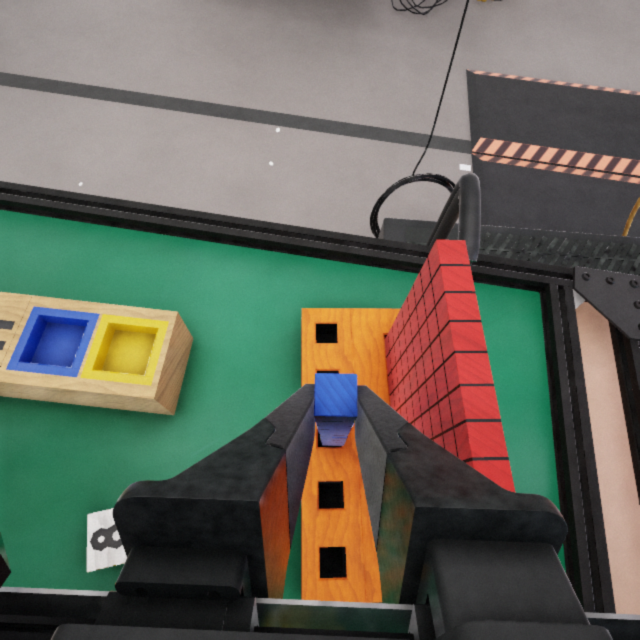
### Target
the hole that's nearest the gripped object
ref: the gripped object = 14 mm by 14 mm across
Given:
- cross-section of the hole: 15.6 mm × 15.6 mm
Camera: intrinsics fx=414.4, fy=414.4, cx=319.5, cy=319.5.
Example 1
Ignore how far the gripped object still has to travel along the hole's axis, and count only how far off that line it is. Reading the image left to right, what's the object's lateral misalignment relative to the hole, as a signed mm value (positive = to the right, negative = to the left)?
+2.1 mm
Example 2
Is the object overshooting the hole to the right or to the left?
right
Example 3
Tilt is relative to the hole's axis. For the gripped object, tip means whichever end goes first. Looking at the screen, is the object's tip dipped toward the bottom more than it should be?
No
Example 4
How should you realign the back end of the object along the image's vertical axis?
Tilt it up
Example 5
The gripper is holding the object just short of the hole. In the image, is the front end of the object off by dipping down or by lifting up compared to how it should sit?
up
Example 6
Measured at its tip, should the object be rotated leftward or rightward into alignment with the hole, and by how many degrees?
Leftward, 4°
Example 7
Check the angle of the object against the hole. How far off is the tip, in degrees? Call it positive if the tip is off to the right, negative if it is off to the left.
+4°
